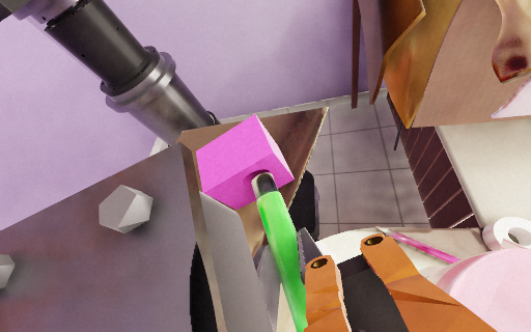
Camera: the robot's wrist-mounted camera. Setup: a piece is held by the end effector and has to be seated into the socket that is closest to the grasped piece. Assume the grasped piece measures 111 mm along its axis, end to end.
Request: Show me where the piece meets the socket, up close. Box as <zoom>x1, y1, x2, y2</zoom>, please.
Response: <zoom>200, 160, 330, 290</zoom>
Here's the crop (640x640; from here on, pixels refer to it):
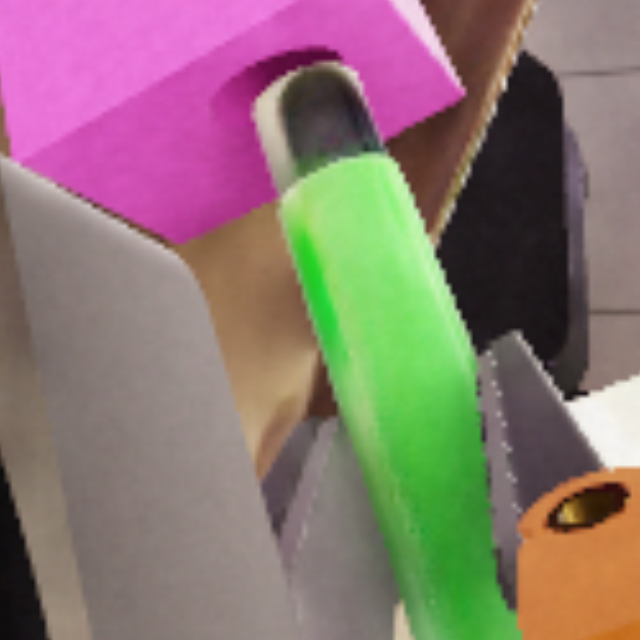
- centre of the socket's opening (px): (276, 88)
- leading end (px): (301, 87)
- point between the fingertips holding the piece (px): (436, 459)
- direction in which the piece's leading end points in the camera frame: [-0.29, -0.75, 0.59]
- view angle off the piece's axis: 56 degrees
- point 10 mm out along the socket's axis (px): (294, 135)
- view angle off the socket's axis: 57 degrees
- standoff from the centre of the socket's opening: 0.0007 m
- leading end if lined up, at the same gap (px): (278, 91)
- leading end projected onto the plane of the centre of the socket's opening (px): (300, 84)
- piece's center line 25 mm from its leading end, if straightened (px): (349, 211)
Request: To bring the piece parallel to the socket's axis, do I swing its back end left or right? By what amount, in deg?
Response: 1 degree right
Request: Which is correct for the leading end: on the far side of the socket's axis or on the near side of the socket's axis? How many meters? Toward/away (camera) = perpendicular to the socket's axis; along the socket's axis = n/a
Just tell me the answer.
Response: 0.0016 m to the far side
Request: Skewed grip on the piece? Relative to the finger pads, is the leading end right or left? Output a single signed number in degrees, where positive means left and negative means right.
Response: 0
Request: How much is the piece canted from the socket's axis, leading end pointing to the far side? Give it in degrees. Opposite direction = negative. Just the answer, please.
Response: 1
